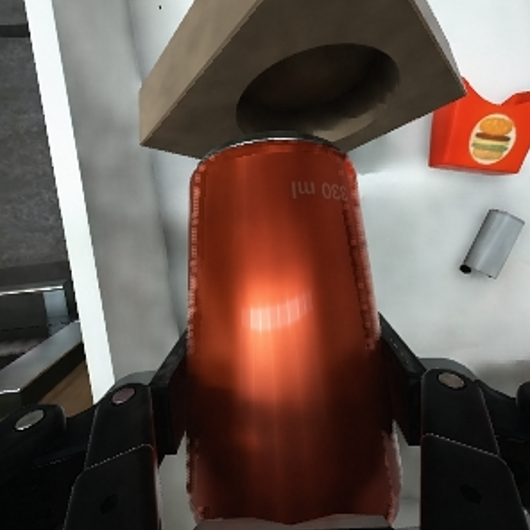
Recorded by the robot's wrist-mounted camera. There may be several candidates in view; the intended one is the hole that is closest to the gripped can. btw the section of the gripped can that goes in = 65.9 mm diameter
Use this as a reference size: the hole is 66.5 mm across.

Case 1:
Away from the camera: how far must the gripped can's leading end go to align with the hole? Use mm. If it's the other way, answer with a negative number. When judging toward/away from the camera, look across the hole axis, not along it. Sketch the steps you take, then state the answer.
Leading end at [271, 162], hole at [314, 110]
Gap along the axis ≈ 18.7 mm
Pushed straight in, it lands at [265, 123]
Its miss has a component of 2.4 px further from the camera
Scale that way ≈ 1.31 px/mm
Offset = 2.4 / 1.31 = 1.8 mm
Answer: -1.8

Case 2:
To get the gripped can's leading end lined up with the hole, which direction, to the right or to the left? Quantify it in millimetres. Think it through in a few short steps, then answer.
Leading end at [271, 162], hole at [314, 110]
Gap along the axis ≈ 18.7 mm
Pushed straight in, it lands at [265, 123]
Its miss has a component of 50.8 px to the left
Scale that way ≈ 2.35 px/mm
Offset = 50.8 / 2.35 = 21.6 mm
Answer: right, 21.6 mm

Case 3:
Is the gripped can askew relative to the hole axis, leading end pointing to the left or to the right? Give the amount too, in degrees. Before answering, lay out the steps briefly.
Leading end at [271, 162]
50 mm back along its center line: [280, 286]
If it were straight, that would be at [288, 285]
The difference has a component of 8.3 px to the left
At about 2.65 px/mm, that's 8.3 / 2.65 = 3.1 mm
Its back end leans asin(3.1 / 50) = 4° that way, so its leading end points to the right
Answer: right, 4°

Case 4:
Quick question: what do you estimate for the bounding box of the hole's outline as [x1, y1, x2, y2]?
[236, 44, 399, 148]

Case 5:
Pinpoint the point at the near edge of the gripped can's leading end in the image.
[257, 128]
